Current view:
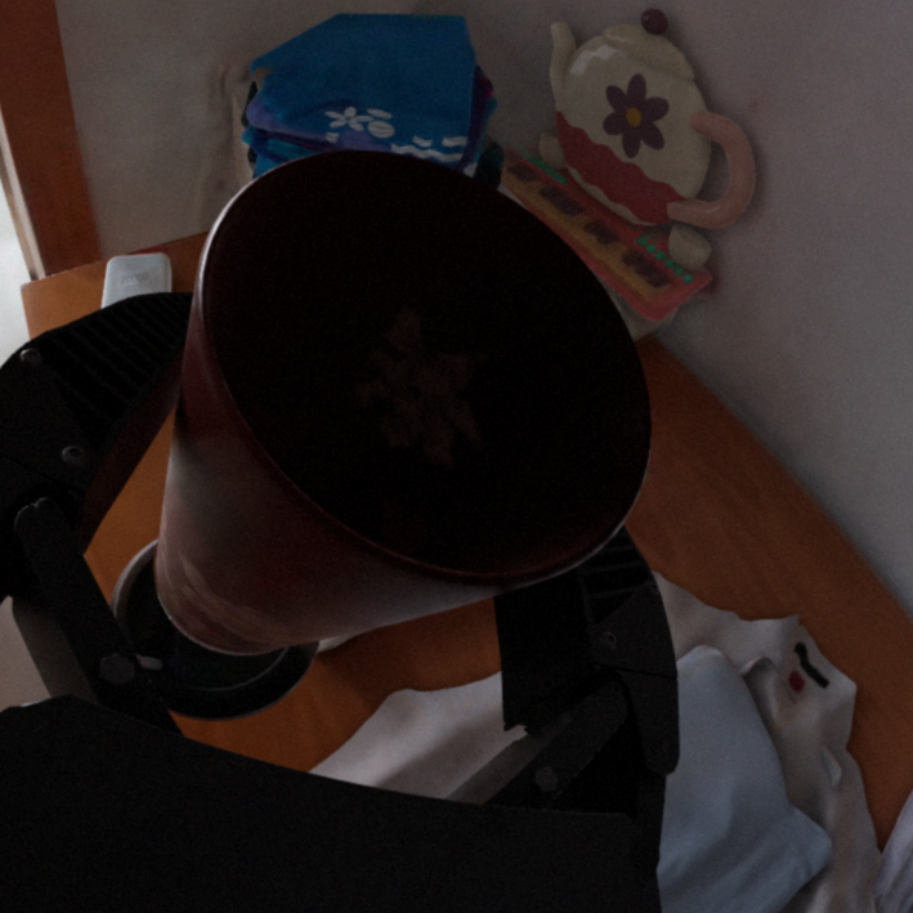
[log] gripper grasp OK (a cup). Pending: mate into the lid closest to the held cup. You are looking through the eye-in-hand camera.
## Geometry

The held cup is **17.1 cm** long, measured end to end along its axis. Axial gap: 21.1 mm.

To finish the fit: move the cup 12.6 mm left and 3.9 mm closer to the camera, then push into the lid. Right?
Not yet. Swing the cup's tail end 13° left and 14° farther from the camera, pivoting on its lower end. Then make that move, and guide it straight in.
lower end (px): (236, 574)
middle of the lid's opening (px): (211, 608)
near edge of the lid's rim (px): (229, 688)
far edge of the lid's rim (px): (197, 535)
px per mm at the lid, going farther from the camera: 2.2
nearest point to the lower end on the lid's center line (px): (206, 589)
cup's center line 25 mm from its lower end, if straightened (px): (232, 546)
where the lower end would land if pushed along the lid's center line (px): (240, 594)
